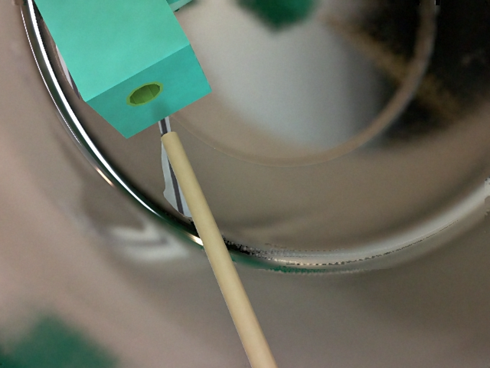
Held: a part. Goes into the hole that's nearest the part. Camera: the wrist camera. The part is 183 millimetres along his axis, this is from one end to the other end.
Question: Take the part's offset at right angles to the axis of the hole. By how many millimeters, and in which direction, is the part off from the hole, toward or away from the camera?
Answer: 3 mm away from the camera
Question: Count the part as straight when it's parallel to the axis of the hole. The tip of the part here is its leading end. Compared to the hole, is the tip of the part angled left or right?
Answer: Right.
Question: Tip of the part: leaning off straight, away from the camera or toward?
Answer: Away
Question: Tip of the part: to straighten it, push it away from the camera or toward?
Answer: Toward
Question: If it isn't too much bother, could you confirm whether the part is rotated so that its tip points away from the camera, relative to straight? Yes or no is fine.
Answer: Yes
